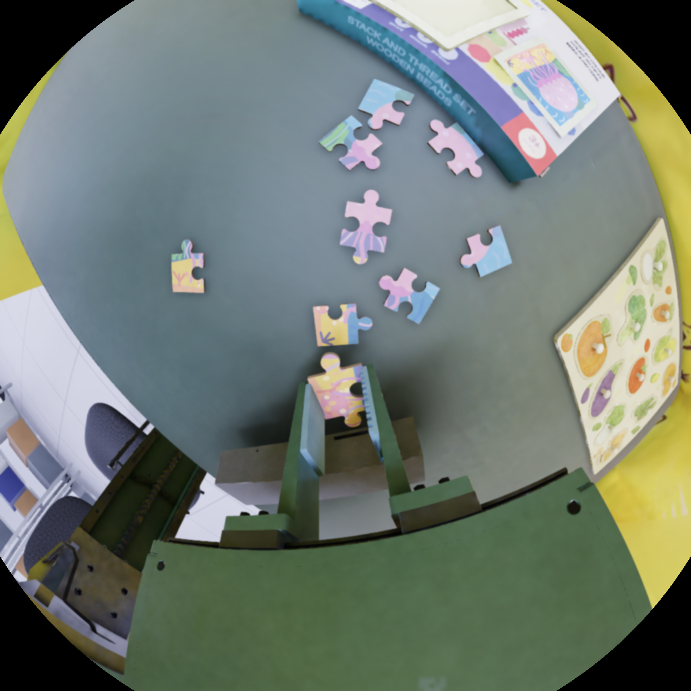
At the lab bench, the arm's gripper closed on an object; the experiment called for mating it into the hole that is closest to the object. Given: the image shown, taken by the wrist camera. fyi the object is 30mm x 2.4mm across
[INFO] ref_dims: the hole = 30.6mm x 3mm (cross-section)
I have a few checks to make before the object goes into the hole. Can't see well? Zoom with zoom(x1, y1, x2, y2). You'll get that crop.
zoom(280, 310, 440, 470)
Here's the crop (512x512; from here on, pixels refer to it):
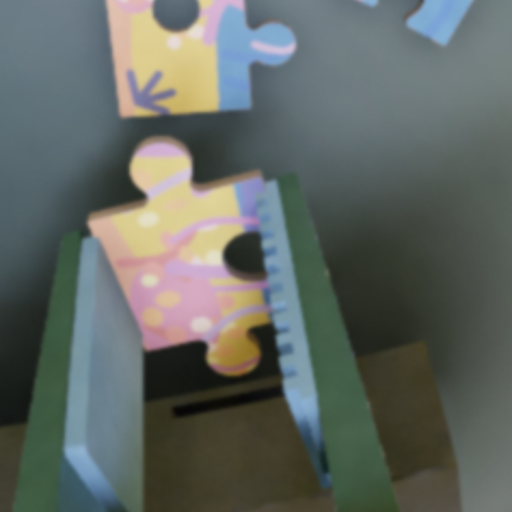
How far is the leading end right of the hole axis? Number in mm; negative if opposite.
2.6
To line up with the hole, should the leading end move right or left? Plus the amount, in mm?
left, 2.6 mm
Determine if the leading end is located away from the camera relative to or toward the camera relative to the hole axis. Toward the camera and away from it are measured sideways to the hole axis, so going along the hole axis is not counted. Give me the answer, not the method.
toward
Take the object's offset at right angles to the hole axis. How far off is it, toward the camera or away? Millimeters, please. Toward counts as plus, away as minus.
+9.8 mm
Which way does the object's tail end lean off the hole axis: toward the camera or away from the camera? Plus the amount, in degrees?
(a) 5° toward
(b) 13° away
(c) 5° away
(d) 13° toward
b
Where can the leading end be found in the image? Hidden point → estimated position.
[240, 370]
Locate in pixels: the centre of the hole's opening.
[239, 399]
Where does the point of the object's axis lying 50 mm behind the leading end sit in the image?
[154, 147]
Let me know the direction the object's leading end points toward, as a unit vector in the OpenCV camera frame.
[0.29, 0.86, 0.43]
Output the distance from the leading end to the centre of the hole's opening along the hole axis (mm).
23.4 mm
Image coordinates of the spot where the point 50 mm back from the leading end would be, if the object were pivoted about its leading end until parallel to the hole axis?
[159, 189]
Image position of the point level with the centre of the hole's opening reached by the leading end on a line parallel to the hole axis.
[267, 429]
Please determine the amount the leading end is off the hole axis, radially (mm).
10.2 mm
